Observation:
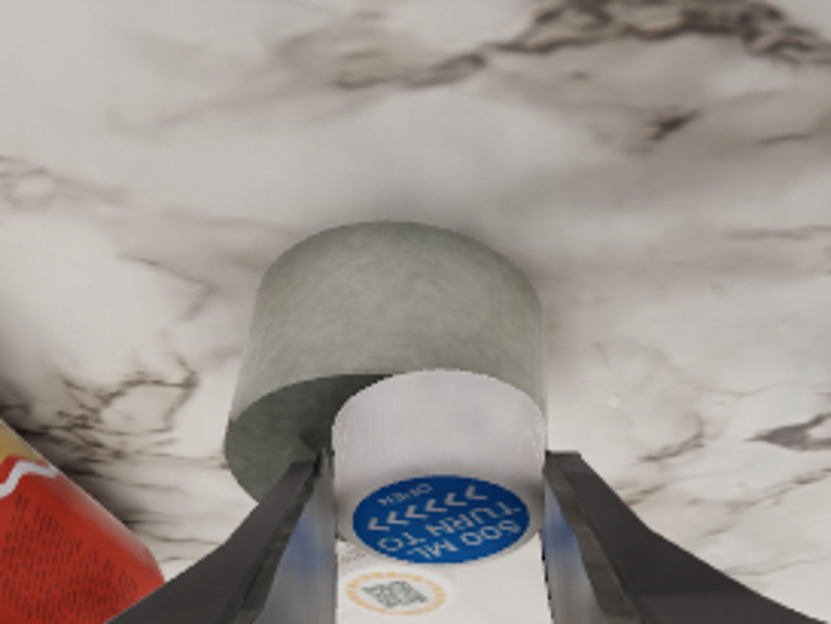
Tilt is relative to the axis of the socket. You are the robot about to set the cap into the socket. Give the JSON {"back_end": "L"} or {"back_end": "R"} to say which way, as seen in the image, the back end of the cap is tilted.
{"back_end": "R"}
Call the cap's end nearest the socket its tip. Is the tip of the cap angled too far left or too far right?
Too far left
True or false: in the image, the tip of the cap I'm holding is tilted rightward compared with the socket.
False
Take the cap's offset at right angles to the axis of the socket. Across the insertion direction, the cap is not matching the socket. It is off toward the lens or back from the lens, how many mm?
Toward the lens, 15.2 mm.
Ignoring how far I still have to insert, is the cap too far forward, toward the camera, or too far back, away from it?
It's too far forward.
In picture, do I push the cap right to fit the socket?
No
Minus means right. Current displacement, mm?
-7.9 mm
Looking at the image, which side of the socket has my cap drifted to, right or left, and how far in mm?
Right, 7.9 mm
